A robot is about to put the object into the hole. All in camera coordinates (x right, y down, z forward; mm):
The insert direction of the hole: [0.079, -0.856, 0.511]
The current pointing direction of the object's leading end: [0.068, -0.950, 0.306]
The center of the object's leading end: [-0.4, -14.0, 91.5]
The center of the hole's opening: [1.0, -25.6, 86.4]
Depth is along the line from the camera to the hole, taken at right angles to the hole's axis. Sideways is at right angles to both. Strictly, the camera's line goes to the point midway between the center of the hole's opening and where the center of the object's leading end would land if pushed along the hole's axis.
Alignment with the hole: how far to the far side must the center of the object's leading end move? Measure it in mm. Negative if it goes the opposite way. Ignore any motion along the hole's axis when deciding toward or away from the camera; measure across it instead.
-10.3

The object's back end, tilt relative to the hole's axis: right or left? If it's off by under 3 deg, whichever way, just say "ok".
ok

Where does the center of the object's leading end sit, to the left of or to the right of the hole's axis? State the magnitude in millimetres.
left, 0.1 mm

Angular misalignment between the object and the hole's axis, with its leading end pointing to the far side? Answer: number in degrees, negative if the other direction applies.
-13
